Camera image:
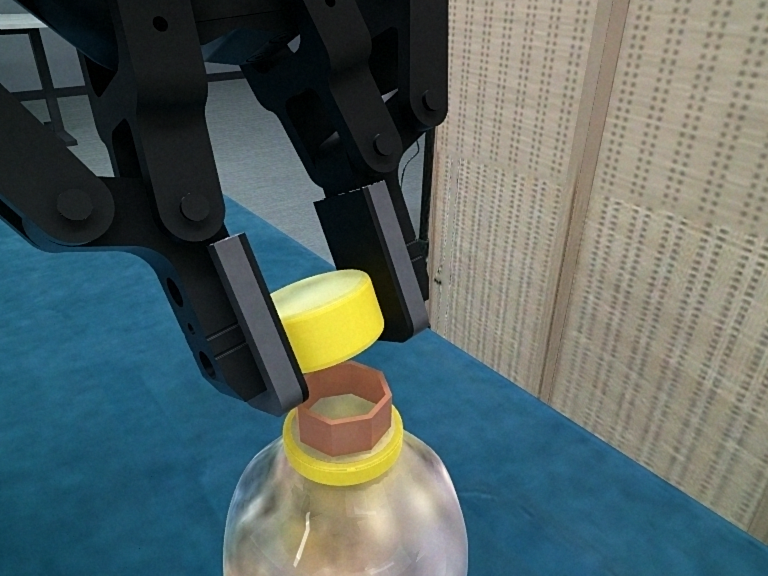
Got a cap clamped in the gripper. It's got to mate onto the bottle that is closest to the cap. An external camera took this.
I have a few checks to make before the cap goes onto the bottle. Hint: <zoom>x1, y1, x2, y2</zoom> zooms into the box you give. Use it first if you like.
<zoom>190, 230, 430, 470</zoom>
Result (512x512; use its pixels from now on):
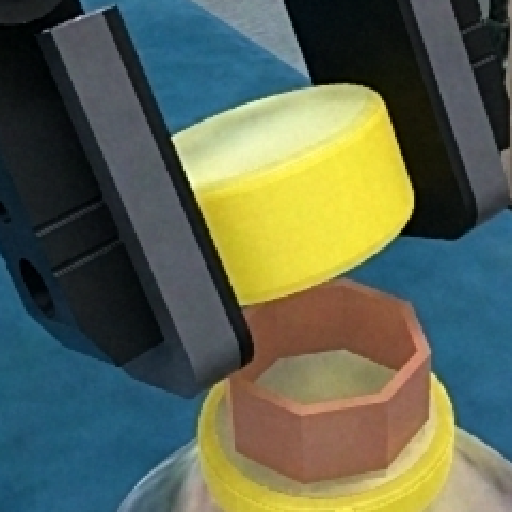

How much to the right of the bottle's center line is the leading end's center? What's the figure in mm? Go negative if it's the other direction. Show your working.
Leading end at [291, 245], bottle at [324, 341]
Gap along the axis ≈ 10.8 mm
Pushed straight on, it lands at [294, 322]
Its miss has a component of 29.7 px to the left
Scale that way ≈ 8.81 px/mm
Offset = 29.7 / 8.81 = 3.4 mm
=> -3.4

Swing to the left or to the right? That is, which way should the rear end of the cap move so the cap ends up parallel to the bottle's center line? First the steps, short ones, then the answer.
Leading end at [291, 245]
10 mm back along its center line: [261, 163]
If it were straight, that would be at [287, 168]
The difference has a component of 26.4 px to the left
At about 9.35 px/mm, that's 26.4 / 9.35 = 2.8 mm
Its rear end leans asin(2.8 / 10) = 16° that way, so its leading end points to the right
=> right

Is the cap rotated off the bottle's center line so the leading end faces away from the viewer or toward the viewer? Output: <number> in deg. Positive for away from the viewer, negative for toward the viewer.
-13

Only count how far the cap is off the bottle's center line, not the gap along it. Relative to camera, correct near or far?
Near

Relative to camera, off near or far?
Far

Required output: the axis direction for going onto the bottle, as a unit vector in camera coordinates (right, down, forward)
[-0.01, 0.87, 0.49]

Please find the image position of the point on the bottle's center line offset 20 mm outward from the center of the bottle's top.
[320, 191]

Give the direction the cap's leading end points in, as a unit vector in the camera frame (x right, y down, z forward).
[0.29, 0.91, 0.29]
